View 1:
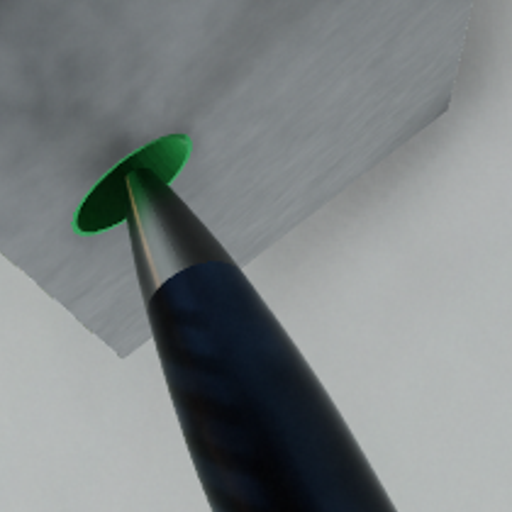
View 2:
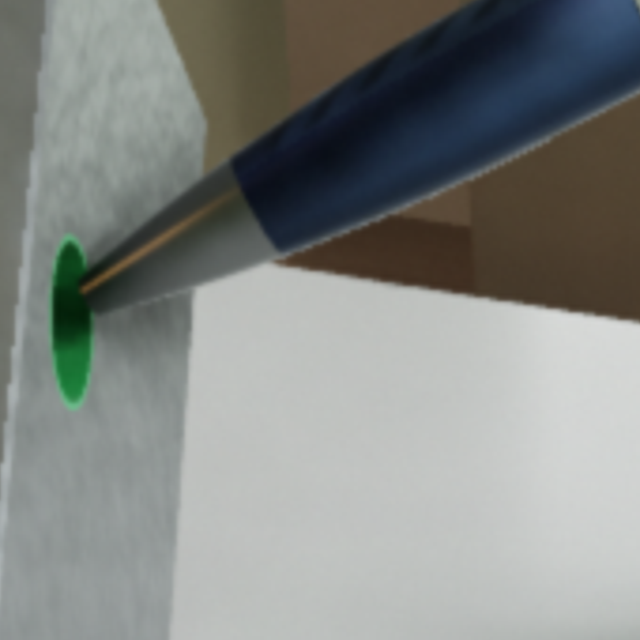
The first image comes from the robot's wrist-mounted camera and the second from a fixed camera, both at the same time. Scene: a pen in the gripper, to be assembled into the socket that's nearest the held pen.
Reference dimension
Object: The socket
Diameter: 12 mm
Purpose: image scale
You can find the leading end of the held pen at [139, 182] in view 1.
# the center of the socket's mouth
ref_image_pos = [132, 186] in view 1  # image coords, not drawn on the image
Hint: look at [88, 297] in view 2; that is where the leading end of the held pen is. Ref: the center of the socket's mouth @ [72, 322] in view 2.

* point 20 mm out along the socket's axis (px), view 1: [270, 362]
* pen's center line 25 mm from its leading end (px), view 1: [246, 402]
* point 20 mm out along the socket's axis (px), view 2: [340, 316]
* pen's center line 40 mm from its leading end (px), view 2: [572, 36]
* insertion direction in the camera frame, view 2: [-0.97, 0.02, 0.26]
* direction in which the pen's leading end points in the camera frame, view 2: [-0.86, 0.46, 0.23]
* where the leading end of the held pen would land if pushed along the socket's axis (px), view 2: [76, 297]
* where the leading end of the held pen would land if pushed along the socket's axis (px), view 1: [133, 174]

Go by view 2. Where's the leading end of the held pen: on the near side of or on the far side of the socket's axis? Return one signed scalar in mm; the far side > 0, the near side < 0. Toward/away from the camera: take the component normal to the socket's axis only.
1

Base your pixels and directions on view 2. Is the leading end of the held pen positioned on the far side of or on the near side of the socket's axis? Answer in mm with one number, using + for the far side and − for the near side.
1

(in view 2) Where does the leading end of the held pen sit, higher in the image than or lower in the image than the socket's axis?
higher

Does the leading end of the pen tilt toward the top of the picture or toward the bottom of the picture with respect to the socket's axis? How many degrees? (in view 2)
down, 26°

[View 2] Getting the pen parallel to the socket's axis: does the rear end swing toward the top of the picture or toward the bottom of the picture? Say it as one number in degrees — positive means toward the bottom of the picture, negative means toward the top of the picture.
26

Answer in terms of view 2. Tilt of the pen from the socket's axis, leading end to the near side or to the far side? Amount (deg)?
near side, 1°
